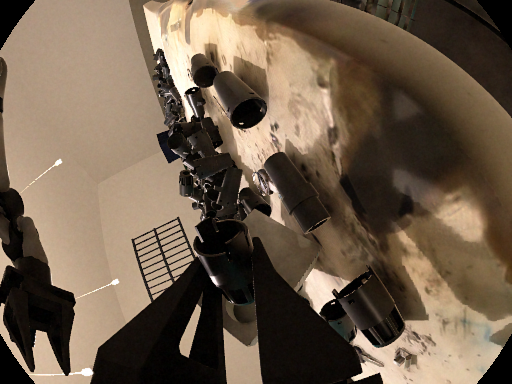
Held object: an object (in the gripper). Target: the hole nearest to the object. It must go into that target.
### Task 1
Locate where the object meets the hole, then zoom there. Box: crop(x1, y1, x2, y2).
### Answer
crop(160, 200, 330, 370)
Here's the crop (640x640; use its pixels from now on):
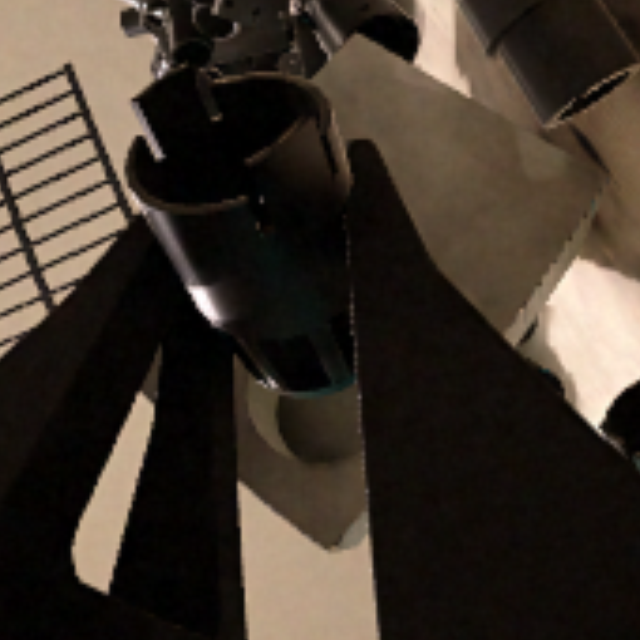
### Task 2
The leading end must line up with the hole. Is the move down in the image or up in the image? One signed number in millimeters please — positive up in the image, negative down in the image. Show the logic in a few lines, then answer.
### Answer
Leading end at (316, 337), hole at (319, 393)
Gap along the axis ≈ 25.4 mm
Pushed straight in, it lands at (338, 371)
Its miss has a component of 21.5 px up in the image
Scale that way ≈ 5.48 px/mm
Offset = 21.5 / 5.48 = 3.9 mm
Answer: -3.9
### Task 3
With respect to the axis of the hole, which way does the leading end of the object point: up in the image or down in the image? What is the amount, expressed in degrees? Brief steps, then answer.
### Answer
Leading end at (316, 337)
30 mm back along its center line: (248, 190)
If it were straight, that would be at (274, 270)
The difference has a component of 89.2 px up in the image
At about 8.12 px/mm, that's 89.2 / 8.12 = 11.0 mm
Its back end leans asin(11.0 / 30) = 22° that way, so its leading end points down in the image
Answer: Down, 22°
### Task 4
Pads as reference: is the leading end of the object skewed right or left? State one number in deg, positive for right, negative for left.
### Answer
2
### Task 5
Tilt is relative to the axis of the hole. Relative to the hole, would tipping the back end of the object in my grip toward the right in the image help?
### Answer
Yes
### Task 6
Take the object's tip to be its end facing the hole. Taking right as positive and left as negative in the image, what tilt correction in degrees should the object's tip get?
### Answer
-8°
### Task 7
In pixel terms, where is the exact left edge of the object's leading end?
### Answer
(245, 342)
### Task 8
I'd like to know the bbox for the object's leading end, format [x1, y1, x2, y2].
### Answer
[244, 281, 390, 399]
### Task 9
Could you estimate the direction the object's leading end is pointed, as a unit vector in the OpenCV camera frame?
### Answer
[0.23, 0.87, 0.43]
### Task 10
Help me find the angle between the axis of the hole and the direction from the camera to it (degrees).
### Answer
13°
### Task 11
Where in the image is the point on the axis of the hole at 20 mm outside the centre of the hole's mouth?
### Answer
(299, 370)
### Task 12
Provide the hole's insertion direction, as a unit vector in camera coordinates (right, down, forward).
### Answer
[0.10, 0.66, 0.74]
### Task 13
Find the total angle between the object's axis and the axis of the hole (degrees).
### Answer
23°
